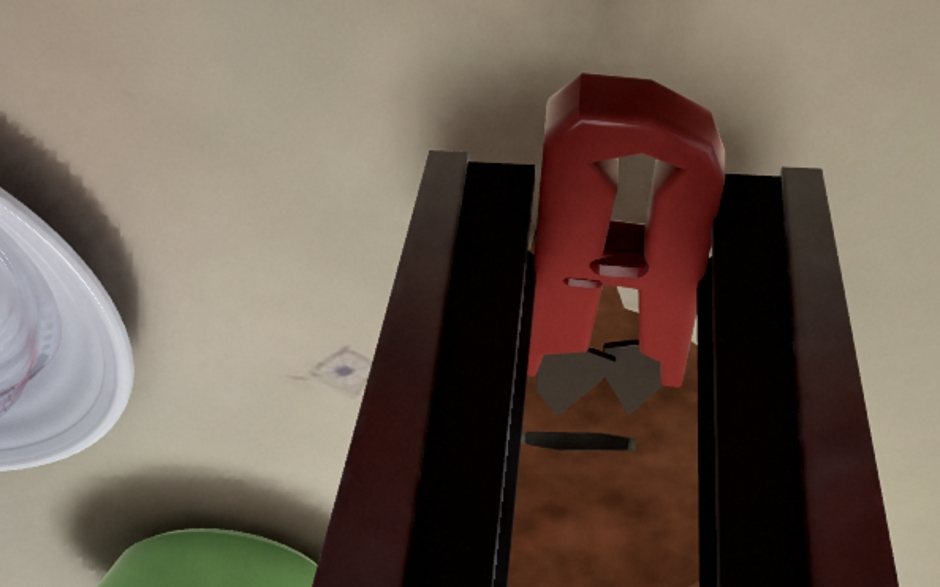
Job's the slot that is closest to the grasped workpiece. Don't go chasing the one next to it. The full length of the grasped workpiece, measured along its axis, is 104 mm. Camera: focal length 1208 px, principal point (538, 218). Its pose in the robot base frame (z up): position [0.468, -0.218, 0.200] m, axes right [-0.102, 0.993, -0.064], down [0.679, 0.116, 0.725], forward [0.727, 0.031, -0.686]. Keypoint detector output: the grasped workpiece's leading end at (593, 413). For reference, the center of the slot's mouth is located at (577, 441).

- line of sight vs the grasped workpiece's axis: 16 deg
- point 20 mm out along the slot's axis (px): (587, 377)
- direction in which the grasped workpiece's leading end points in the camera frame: [-0.01, 0.42, 0.91]
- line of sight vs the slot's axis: 33 deg
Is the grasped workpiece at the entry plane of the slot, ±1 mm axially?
no
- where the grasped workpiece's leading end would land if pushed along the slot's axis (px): (584, 468)
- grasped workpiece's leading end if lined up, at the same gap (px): (586, 386)
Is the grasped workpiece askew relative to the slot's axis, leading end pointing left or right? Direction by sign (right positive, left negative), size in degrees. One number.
0
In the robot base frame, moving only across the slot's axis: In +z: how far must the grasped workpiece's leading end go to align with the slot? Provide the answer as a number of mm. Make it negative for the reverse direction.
-5.6
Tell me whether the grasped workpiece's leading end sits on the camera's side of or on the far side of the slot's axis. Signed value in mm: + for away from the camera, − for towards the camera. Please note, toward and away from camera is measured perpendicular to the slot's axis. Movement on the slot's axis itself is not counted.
-5.4
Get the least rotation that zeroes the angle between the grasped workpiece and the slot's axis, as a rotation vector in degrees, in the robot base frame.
[1, -19, -2]
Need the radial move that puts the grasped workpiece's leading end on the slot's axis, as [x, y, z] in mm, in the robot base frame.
[0.1, -1.3, -5.6]
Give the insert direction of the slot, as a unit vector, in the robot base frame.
[1.00, 0.04, 0.00]
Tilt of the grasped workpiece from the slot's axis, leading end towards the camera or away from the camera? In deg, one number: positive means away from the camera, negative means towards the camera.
19
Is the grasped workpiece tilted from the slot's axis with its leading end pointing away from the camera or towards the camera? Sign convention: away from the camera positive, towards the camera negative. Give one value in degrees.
19
